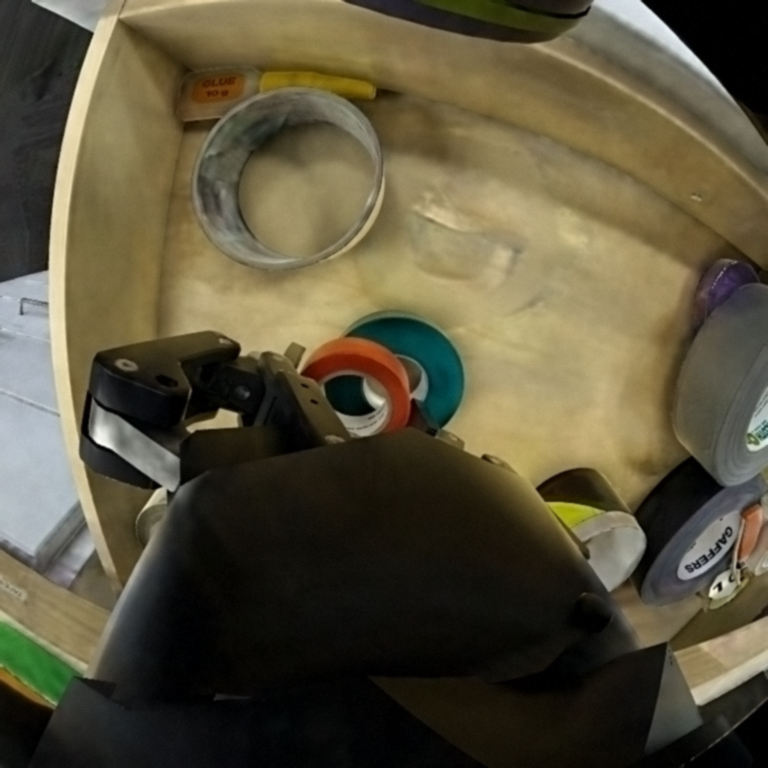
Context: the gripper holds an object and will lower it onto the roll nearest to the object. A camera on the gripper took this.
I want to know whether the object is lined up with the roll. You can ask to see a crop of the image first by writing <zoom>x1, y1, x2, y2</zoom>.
<zoom>140, 210, 470, 540</zoom>
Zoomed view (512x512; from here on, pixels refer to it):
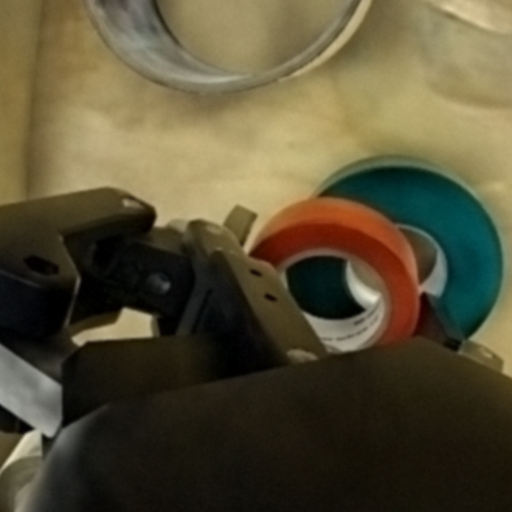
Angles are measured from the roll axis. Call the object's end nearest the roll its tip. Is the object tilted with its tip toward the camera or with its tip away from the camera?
It's tilted 5° with its tip toward the camera.
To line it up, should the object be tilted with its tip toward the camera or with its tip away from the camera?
Tilt it 5° with its tip away from the camera.
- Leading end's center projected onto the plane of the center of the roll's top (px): [334, 262]
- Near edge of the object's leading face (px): [334, 195]
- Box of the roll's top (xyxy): [286, 166, 502, 369]
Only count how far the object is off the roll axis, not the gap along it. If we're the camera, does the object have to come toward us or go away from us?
away from us
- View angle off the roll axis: 23 degrees
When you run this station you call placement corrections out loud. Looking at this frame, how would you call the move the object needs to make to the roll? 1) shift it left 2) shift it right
2
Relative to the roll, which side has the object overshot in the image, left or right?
Left
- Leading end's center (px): [331, 275]
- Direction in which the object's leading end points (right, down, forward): [0.01, -0.46, 0.89]
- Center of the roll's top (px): [395, 274]
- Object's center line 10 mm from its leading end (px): [329, 291]
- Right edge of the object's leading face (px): [416, 280]
